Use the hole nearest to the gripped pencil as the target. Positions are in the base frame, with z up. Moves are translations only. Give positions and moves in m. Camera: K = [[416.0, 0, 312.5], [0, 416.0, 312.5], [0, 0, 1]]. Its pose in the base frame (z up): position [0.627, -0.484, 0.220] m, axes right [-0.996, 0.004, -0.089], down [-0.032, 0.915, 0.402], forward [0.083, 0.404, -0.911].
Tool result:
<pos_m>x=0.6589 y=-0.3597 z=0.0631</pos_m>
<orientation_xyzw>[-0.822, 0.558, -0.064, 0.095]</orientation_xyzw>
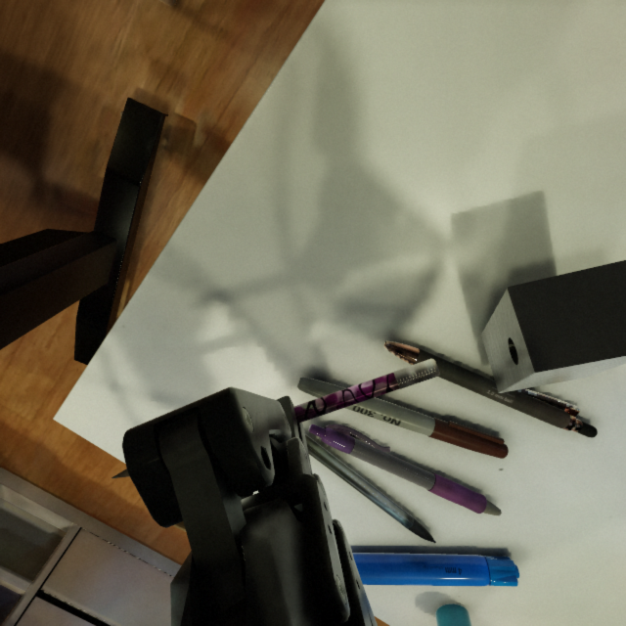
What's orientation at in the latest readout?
[-0.822, 0.558, -0.064, 0.095]
